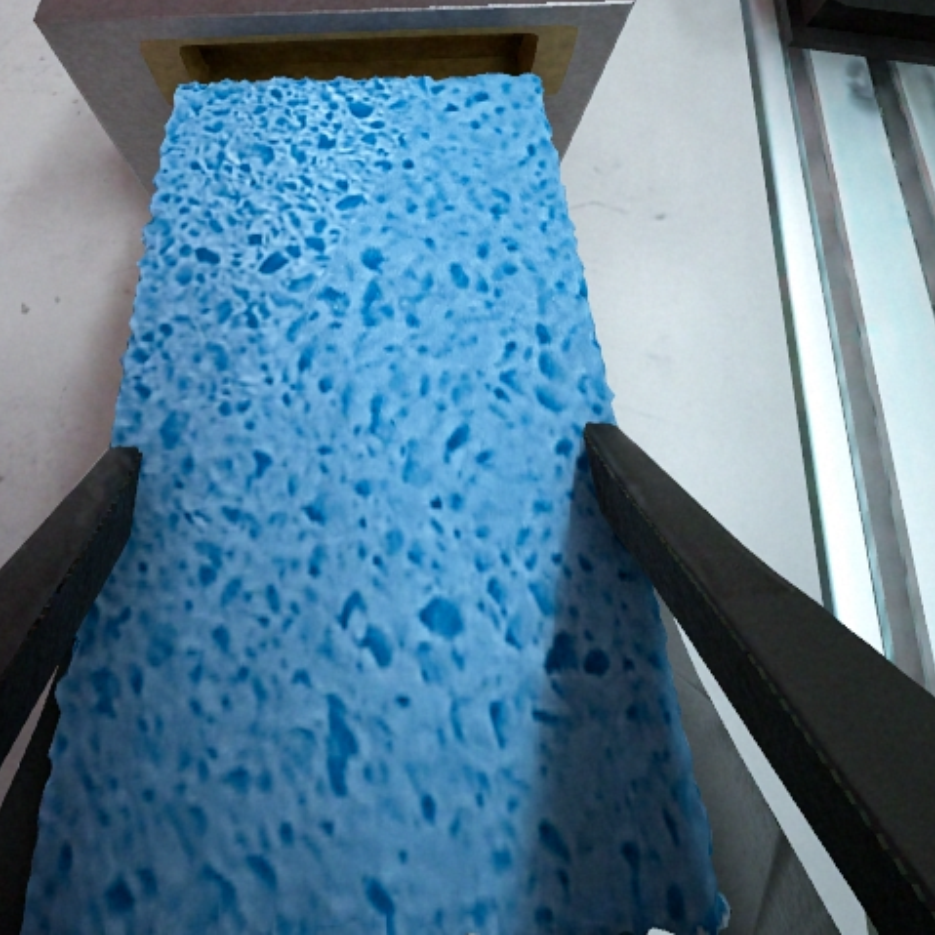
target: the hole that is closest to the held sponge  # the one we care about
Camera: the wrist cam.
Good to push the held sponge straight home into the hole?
Yes. It's lined up and straight, so push it straight in.
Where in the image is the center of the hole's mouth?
(360, 68)
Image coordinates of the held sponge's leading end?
(359, 97)
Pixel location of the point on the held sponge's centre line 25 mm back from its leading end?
(362, 195)
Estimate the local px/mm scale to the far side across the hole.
3.1
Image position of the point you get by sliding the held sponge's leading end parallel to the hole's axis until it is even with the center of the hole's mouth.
(358, 69)
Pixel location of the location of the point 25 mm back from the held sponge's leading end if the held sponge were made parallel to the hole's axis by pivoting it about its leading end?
(362, 195)
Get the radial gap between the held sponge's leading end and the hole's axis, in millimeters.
0.4
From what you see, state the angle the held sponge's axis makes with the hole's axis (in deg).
1
